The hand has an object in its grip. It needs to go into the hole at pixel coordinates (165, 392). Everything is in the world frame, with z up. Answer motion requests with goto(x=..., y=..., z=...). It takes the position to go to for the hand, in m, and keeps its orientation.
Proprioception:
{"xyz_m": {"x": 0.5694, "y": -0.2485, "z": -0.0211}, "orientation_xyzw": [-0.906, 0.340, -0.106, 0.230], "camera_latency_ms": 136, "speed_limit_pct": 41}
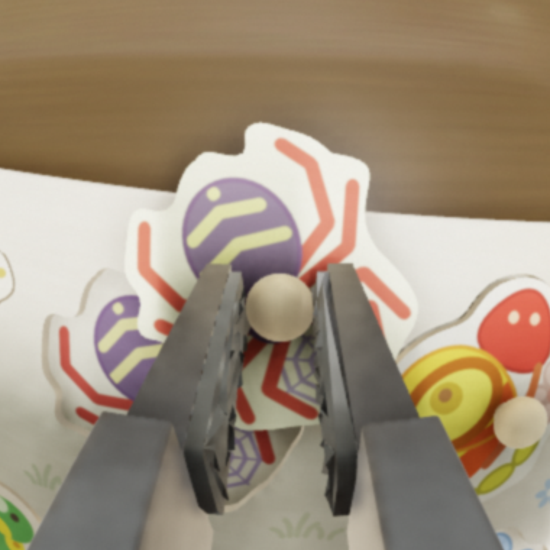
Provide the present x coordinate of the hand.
0.5694 m
